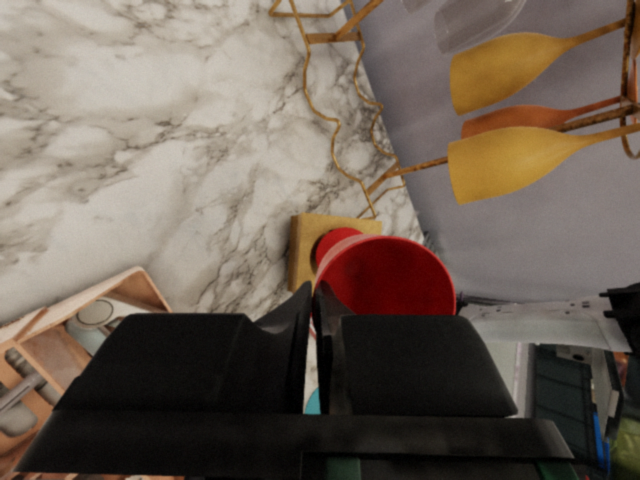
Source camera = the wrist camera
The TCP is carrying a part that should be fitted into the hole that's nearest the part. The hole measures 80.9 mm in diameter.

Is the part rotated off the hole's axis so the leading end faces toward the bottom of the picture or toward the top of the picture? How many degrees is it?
up, 9 degrees

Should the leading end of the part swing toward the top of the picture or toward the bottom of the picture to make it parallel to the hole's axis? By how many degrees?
down, 9 degrees

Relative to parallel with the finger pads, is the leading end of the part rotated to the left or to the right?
left

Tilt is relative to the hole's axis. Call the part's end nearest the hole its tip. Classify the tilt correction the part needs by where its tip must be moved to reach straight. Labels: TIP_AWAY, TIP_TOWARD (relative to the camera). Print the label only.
TIP_TOWARD

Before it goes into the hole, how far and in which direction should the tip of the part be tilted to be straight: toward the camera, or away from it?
10° toward the camera
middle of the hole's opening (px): [339, 258]
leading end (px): [344, 256]
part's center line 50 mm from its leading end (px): [351, 264]
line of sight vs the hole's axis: 19 degrees
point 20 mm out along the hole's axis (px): [344, 260]
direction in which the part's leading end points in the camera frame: [-0.03, -0.11, 0.99]

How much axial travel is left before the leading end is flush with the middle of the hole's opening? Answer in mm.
Unclear from this far: roughly 6 to 37 mm. A closer look would settle it.
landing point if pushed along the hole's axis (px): [342, 255]
